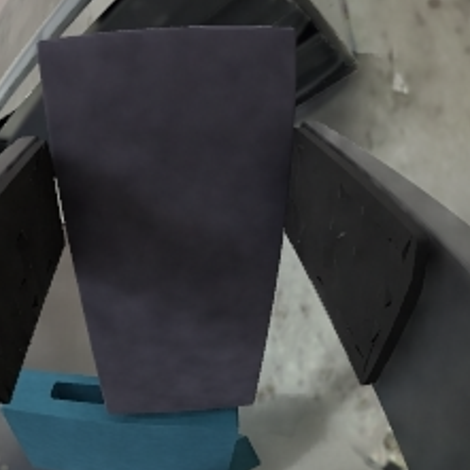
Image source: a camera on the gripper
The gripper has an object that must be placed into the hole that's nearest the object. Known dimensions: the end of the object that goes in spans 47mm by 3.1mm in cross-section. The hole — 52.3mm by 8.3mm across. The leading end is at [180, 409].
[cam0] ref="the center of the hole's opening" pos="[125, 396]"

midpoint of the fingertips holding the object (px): [173, 187]
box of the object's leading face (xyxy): [107, 399, 253, 415]
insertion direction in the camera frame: [0.05, 0.88, 0.48]
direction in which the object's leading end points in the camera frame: [0.07, 0.87, 0.49]
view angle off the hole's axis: 36°
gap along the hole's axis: 0.0033 m
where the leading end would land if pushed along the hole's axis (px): [180, 414]
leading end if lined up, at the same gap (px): [124, 390]
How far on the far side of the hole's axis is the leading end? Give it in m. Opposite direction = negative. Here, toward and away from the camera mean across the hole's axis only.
-0.0093
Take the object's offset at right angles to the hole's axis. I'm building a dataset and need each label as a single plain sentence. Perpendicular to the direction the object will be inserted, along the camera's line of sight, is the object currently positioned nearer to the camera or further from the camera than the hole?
It is positioned nearer to the camera.
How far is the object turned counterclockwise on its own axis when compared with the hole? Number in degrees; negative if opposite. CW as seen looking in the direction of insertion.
+6
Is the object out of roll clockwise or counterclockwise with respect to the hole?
counterclockwise
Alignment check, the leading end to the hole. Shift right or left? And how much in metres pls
left, 0.0179 m
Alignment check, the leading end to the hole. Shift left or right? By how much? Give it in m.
left, 0.0179 m
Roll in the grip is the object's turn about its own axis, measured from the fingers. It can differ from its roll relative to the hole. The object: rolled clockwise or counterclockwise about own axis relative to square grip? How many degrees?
counterclockwise, 1°
